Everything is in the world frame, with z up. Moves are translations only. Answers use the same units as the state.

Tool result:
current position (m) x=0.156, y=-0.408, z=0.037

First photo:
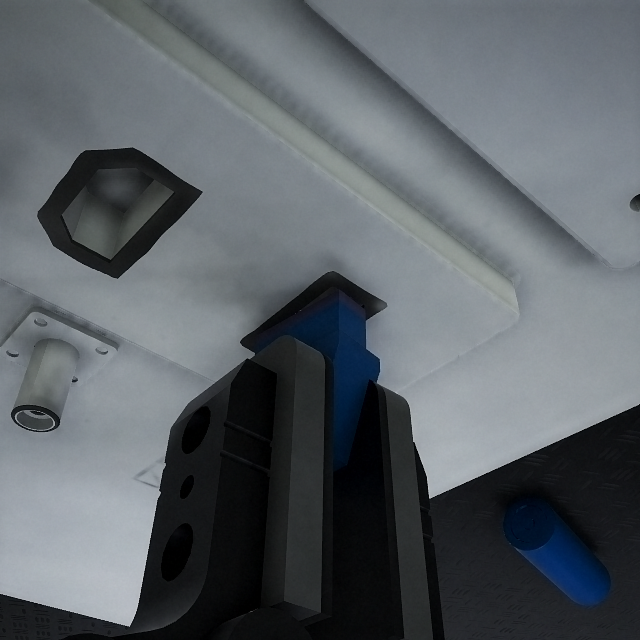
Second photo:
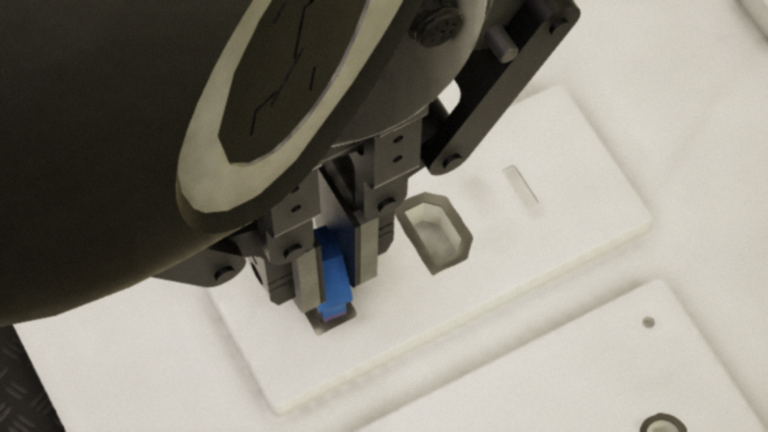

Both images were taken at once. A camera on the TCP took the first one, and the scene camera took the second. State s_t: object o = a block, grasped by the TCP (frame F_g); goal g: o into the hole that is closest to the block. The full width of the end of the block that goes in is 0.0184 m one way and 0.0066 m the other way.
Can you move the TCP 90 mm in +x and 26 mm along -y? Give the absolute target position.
x=0.246, y=-0.434, z=0.037
